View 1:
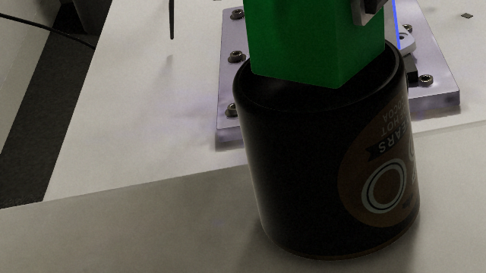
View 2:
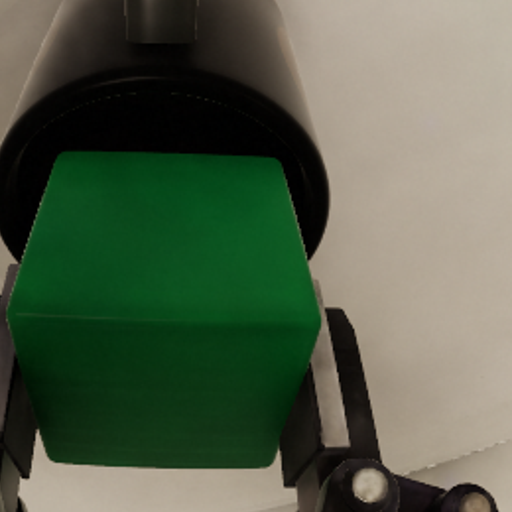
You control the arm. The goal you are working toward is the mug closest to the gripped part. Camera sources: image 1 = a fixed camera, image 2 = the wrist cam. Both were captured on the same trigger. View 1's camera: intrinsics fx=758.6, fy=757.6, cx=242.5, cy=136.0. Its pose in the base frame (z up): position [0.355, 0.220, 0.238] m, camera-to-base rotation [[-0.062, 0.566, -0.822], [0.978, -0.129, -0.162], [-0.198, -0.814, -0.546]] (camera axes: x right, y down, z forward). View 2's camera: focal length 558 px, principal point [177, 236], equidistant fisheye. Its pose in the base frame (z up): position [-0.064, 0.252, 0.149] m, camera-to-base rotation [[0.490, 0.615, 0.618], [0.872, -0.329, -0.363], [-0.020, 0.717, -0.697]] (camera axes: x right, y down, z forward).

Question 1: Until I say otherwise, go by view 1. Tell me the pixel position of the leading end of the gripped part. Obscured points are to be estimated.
[318, 62]
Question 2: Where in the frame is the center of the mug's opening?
[315, 68]
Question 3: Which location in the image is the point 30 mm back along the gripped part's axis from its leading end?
[314, 5]
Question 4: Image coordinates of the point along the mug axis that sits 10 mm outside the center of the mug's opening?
[312, 51]
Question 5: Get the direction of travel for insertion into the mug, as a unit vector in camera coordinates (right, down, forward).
[0.20, 0.81, 0.55]
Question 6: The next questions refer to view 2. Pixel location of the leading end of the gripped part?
[166, 237]
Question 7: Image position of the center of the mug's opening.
[158, 227]
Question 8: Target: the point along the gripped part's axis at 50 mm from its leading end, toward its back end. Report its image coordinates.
[162, 411]
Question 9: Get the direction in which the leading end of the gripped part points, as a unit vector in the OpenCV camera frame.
[0.00, -0.63, 0.78]
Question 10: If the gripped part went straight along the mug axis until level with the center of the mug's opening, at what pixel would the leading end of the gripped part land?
[167, 227]
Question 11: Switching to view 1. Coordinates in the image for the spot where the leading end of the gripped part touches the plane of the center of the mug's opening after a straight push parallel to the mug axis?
[319, 68]
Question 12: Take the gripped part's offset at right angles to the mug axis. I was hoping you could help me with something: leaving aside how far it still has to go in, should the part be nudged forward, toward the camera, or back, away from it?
back
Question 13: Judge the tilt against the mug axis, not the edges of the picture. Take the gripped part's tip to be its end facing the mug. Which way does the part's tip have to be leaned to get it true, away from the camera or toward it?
Away
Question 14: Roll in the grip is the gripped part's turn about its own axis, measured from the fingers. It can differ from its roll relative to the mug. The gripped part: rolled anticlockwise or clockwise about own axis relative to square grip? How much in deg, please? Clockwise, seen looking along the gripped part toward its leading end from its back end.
Anticlockwise, 1.0 deg
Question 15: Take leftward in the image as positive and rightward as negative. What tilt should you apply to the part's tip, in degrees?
-4.5°
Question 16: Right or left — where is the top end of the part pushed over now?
It is pushed over to the right.
